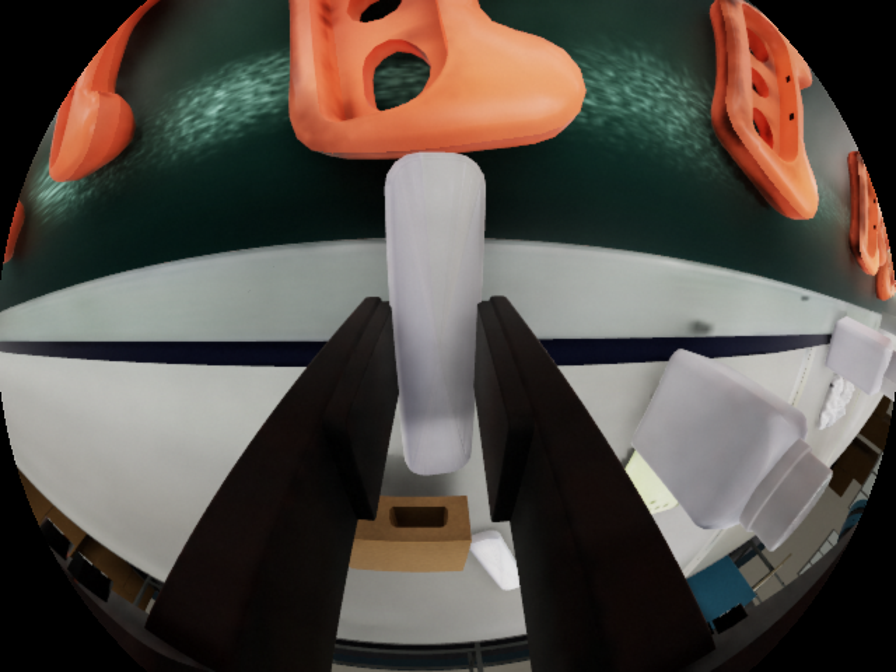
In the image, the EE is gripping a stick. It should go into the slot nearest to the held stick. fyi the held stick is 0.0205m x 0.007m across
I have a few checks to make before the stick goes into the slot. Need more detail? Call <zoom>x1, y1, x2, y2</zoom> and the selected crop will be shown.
<zoom>260, 230, 660, 630</zoom>
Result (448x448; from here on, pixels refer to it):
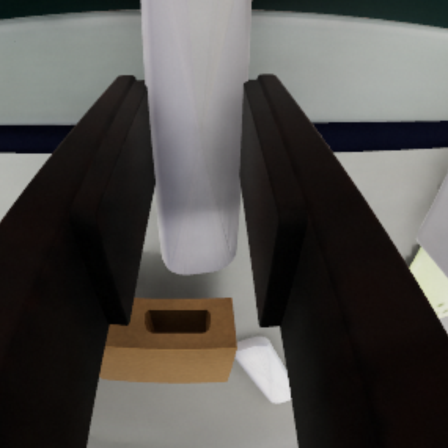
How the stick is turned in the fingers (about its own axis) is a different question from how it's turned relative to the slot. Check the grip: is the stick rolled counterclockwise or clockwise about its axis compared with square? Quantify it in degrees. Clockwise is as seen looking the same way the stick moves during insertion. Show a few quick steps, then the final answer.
Across its leading end, its midline runs from x=173, y=270 to x=225, y=264
Square in the fingers, that would run from x=173, y=267 to x=225, y=267
So it's rolled about 10° counterclockwise
=> Counterclockwise, 10°
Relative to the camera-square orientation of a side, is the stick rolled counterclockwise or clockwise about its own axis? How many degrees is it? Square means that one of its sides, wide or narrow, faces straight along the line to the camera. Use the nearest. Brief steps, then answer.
Across its leading end, its midline runs from x=173, y=270 to x=225, y=264
Square to the camera, that would run from x=173, y=267 to x=225, y=266
So it's rolled about 8° counterclockwise
=> Counterclockwise, 8°
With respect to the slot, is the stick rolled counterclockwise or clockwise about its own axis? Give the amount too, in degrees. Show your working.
Across its leading end, its midline runs from x=173, y=270 to x=225, y=264
Matched to the slot, that would run from x=173, y=268 to x=225, y=266
So it's rolled about 7° counterclockwise
=> Counterclockwise, 7°
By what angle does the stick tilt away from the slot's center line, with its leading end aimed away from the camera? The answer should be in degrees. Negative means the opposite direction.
-7
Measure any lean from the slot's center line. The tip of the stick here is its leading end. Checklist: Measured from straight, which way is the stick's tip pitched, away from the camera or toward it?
The tip is pitched 7° toward the camera.
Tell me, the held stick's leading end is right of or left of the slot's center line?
Right
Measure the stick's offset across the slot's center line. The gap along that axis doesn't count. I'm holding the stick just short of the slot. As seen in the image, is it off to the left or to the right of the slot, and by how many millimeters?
To the right, 7.8 mm
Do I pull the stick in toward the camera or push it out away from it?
Pull it in toward the camera, 4.2 mm.
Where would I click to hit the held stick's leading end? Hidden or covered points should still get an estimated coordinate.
x=199, y=267
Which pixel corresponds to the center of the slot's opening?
x=177, y=321
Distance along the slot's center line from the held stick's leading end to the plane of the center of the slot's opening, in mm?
29.3 mm
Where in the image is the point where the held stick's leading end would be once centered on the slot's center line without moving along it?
x=172, y=281
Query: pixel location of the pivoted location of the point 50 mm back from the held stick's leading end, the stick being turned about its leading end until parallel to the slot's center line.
x=200, y=121
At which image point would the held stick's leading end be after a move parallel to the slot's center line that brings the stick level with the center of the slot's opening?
x=199, y=310
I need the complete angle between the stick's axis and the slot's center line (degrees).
7°
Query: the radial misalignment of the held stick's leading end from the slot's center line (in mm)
8.9 mm
